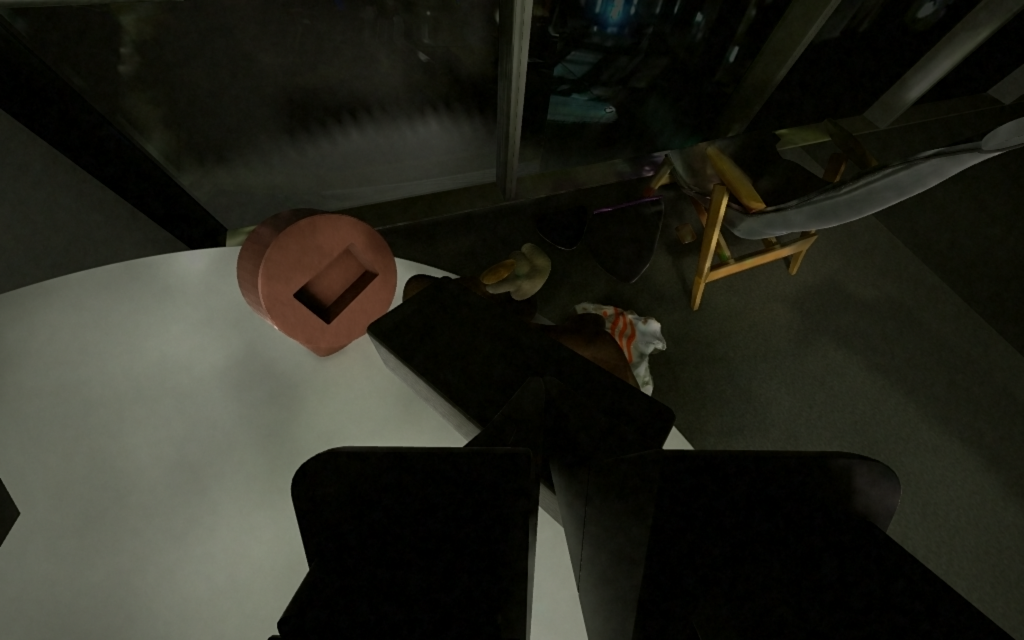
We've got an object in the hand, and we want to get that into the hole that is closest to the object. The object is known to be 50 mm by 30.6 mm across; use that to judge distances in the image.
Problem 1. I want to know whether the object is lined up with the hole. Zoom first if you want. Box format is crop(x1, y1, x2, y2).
crop(190, 110, 650, 570)
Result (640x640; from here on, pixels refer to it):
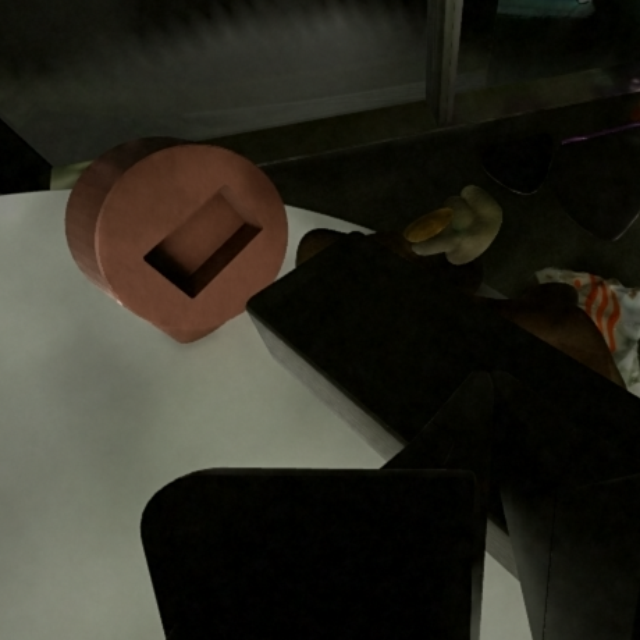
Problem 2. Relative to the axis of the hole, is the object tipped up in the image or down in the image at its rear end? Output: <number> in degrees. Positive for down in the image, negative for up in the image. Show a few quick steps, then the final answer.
Leading end at (312, 290)
50 mm back along its center line: (408, 361)
If it were straight, that would be at (415, 335)
The difference has a component of 27.1 px down in the image
At about 3.13 px/mm, that's 27.1 / 3.13 = 8.7 mm
Its rear end leans asin(8.7 / 50) = 10° that way, so its leading end points up in the image
So: 10
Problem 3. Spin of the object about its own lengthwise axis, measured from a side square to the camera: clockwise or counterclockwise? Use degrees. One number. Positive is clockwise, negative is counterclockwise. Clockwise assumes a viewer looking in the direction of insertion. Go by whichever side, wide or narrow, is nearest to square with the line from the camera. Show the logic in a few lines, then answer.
Across its leading end, its midline runs from (258, 329) to (358, 257)
Square to the camera, that would run from (271, 341) to (351, 242)
So it's rolled about 23° clockwise
So: 23
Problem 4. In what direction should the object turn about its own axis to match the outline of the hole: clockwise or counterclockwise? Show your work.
Across its leading end, its midline runs from (258, 329) to (358, 257)
Matched to the hole, that would run from (264, 336) to (355, 248)
So it's rolled about 12° clockwise
So: Counterclockwise
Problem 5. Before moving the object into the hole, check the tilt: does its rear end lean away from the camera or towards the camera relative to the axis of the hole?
Away
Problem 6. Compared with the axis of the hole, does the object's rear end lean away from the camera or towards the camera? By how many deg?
Away, 5 deg
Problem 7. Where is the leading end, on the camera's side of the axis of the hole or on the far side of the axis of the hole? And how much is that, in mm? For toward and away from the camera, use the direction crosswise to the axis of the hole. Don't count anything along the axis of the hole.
Camera's side, 5.8 mm
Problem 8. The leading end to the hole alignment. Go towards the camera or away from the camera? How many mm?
Away, 5.8 mm
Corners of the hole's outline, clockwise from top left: (141, 258), (226, 182), (264, 228), (192, 299)
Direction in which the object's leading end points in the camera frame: [-0.77, -0.47, 0.44]
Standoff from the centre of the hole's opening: 83.8 mm
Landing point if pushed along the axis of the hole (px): (196, 240)
